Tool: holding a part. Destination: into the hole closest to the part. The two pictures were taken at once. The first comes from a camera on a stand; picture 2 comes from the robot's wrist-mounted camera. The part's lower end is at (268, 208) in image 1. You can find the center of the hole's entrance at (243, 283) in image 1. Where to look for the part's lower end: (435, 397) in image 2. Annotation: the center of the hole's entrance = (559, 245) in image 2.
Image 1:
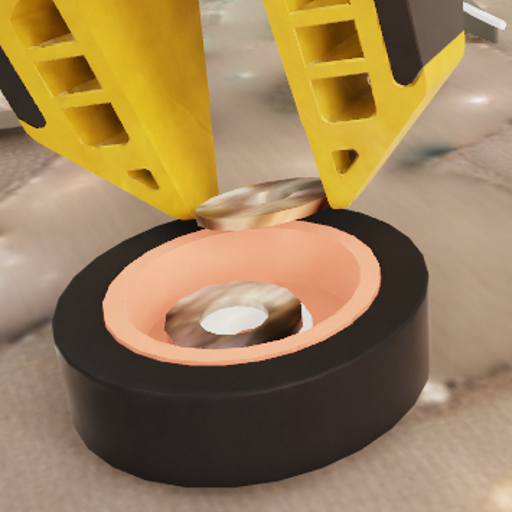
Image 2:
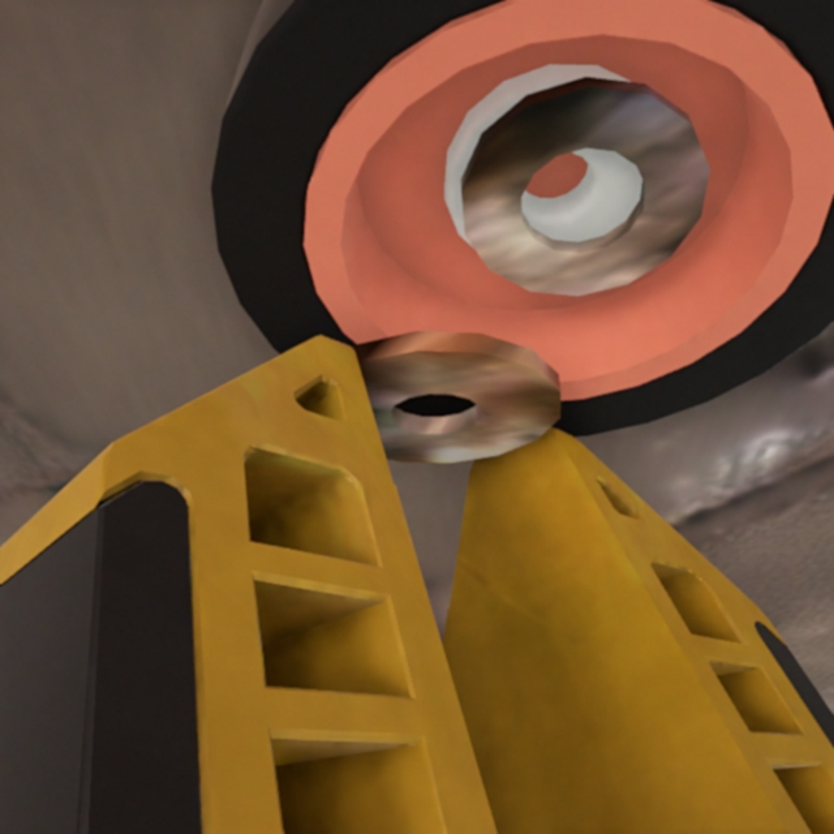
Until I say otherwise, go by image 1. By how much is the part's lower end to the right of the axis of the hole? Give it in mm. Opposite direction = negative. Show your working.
Leading end at (268, 208), hole at (243, 283)
Gap along the axis ≈ 4.2 mm
Pushed straight in, it lands at (270, 225)
Its miss has a component of 33.6 px right
Scale that way ≈ 5.07 px/mm
Offset = 33.6 / 5.07 = 6.6 mm
So: 6.6
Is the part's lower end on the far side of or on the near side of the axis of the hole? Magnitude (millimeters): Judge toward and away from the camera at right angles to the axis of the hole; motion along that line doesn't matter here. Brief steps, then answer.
Image 1: leading end at (268, 208), hole at (243, 283)
Image 2: leading end at (435, 397), hole at (559, 245)
Let g be the gap along the axis, d the offset away from image 1's camera, and s the offset to the right in image 1
s ≈ 6.6 mm
In image 1 it looks 14.7 mm out along the axis: 0.86 g + 0.51 d - 0.01 s = 14.7
In image 2 it looks -17.4 mm across the axis (right is positive): -0.53 d - 0.84 s = -17.4
Solving: g = 3.9 mm, d = 22.4 mm
So: 22.4 mm to the far side
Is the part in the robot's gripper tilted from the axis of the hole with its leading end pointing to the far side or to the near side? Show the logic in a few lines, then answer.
If it were straight, the part would be seen about 63° from end-on
It's seen about 77° from end-on
Its rear end leans 77 - 63 = 14° to the far side, so its leading end points to the near side
So: Near side
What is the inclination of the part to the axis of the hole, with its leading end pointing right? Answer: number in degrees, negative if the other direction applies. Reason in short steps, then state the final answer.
Leading end at (268, 208)
10 mm back along its center line: (259, 161)
If it were straight, that would be at (264, 163)
The difference has a component of 4.6 px left
At about 4.97 px/mm, that's 4.6 / 4.97 = 0.9 mm
Its rear end leans asin(0.9 / 10) = 5° that way, so its leading end points right
So: 5
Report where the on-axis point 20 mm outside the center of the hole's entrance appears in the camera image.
(231, 188)
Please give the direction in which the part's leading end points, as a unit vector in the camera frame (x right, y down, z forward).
[0.17, 0.94, 0.29]
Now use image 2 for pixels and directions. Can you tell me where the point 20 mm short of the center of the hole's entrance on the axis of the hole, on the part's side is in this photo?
(585, 387)
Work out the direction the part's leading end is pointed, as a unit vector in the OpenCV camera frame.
[-0.02, -0.90, 0.43]
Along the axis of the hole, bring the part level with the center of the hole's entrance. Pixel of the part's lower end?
(434, 372)
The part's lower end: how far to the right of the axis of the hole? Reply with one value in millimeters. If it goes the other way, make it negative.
-15.1
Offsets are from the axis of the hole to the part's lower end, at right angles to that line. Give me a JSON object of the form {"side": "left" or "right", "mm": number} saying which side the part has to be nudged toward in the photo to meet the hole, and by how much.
{"side": "right", "mm": 15.1}
